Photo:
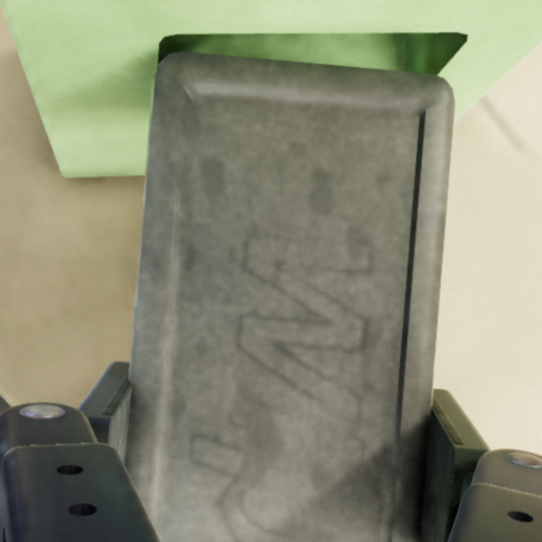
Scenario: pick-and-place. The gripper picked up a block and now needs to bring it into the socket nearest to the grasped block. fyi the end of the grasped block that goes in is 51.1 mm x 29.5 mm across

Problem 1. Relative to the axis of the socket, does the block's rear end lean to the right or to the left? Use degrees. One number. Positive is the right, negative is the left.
-9
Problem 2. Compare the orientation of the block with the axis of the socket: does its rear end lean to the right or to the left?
left
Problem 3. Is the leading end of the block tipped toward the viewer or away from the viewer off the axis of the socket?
away
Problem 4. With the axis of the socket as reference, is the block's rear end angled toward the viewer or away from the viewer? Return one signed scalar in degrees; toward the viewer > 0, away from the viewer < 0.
2
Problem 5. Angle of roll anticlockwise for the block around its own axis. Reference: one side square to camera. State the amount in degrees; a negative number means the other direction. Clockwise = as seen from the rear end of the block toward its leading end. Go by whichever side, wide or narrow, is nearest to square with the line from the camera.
-2
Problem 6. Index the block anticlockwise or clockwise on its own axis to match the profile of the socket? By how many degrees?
7° clockwise
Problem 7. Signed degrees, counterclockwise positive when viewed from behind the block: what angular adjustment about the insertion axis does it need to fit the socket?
-7
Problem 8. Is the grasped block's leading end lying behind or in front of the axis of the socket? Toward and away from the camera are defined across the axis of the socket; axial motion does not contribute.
in front
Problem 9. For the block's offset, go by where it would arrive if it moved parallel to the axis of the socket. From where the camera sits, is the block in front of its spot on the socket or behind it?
in front
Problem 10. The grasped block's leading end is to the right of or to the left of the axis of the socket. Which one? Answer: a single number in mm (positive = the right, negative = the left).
-0.3
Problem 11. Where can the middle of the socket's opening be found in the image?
(303, 73)
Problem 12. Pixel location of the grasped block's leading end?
(302, 91)
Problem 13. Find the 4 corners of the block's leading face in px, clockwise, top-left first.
(163, 43), (452, 70), (416, 131), (178, 110)
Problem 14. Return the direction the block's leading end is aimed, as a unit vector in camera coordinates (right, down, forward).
[0.08, -1.00, -0.01]
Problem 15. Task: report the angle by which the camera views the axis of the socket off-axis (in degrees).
68
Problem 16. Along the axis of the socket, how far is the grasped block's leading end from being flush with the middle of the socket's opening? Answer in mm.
4.1 mm
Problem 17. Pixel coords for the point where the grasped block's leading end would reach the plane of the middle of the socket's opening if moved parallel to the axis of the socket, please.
(301, 69)
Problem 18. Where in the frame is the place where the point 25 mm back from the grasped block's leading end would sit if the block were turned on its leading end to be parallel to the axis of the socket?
(313, 230)
